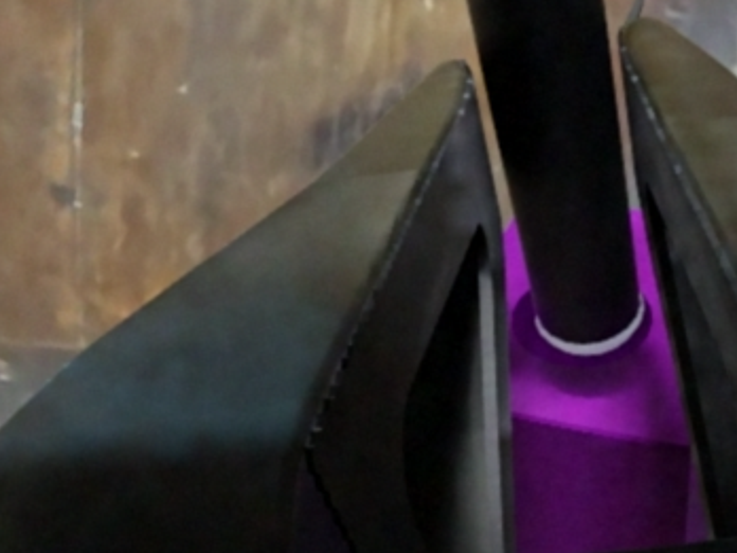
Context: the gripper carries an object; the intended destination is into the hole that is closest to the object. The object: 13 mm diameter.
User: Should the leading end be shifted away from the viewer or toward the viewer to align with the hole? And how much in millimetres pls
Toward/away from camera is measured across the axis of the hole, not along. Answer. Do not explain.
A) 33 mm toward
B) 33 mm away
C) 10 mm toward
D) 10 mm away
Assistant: D
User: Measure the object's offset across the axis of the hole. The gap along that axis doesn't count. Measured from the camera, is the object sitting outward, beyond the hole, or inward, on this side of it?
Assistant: Inward
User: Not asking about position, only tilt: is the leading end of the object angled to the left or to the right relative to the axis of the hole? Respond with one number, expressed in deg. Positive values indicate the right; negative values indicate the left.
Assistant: +5
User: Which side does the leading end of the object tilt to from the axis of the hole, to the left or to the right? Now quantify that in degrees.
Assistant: 5° right
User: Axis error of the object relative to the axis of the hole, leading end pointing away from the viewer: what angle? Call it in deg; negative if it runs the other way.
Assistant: +7
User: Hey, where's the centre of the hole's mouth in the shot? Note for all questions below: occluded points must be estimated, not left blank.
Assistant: [581, 317]
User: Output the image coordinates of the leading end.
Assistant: [591, 322]
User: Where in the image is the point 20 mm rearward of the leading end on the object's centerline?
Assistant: [571, 204]
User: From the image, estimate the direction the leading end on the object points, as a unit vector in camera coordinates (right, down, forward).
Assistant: [0.11, 0.66, 0.74]
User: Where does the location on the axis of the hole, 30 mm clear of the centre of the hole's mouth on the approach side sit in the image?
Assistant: [574, 125]
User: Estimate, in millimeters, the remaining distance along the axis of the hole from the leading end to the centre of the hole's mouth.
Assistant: 8 mm
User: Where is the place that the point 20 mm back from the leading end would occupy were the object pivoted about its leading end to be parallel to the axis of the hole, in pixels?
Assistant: [587, 188]
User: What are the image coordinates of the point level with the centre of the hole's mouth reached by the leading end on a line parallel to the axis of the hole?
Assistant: [592, 367]
